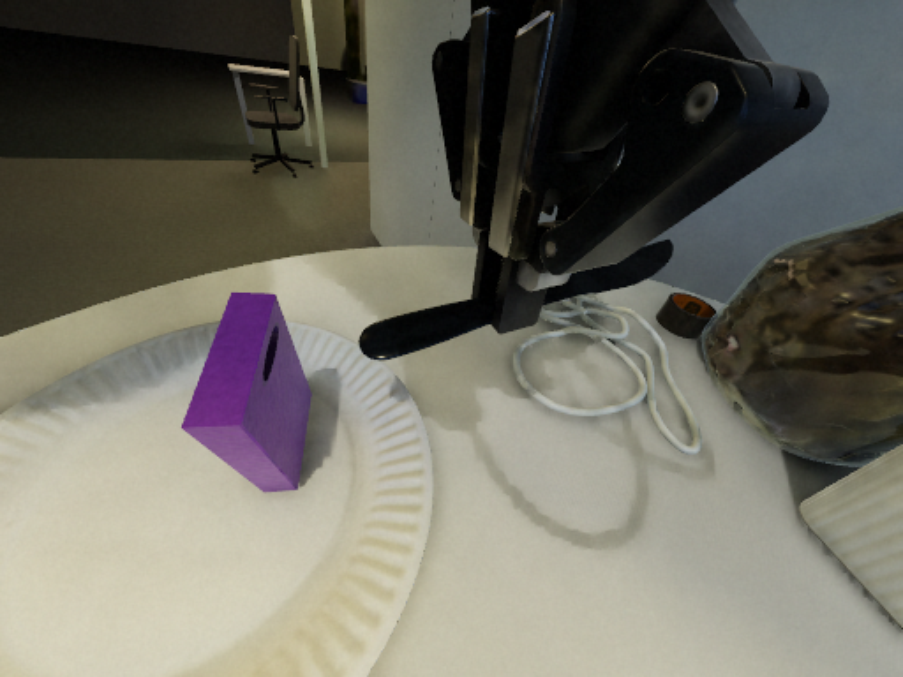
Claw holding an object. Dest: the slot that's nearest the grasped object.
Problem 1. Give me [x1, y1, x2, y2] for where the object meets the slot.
[190, 160, 510, 480]
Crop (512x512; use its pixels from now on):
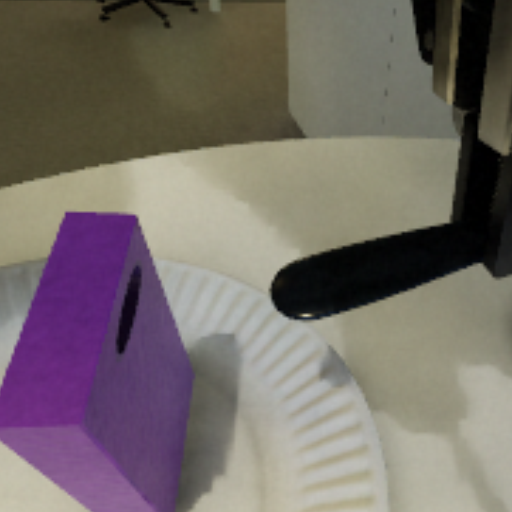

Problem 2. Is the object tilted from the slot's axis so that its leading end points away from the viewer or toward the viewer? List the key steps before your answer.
If it were straight, the object would be seen about 86° from end-on
It's seen about 92° from end-on
Its back end leans 92 - 86 = 6° away from the viewer, so its leading end points toward the viewer
Final answer: toward

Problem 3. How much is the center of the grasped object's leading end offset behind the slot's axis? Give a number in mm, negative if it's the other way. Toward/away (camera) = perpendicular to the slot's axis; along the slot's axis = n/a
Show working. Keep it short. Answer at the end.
Leading end at [271, 300], slot at [129, 307]
Gap along the axis ≈ 32.9 mm
Pushed straight in, it lands at [131, 299]
Its miss has a component of 1.4 px away from the viewer
Scale that way ≈ 1.36 px/mm
Offset = 1.4 / 1.36 = 1.0 mm
Final answer: 1.0

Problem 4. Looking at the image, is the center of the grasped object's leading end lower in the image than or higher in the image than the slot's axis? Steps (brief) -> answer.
Leading end at [271, 300], slot at [129, 307]
Gap along the axis ≈ 32.9 mm
Pushed straight in, it lands at [131, 299]
Its miss has a component of 7.9 px toward the top of the picture
Scale that way ≈ 4.13 px/mm
Offset = 7.9 / 4.13 = 1.9 mm
Final answer: higher

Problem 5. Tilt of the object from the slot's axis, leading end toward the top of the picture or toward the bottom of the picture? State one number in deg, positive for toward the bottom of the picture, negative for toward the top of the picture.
18

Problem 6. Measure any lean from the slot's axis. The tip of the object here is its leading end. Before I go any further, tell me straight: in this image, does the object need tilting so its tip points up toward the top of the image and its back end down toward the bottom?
Yes
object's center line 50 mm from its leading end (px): [446, 246]
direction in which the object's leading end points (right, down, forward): [-0.91, 0.29, -0.29]
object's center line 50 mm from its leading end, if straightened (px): [459, 300]
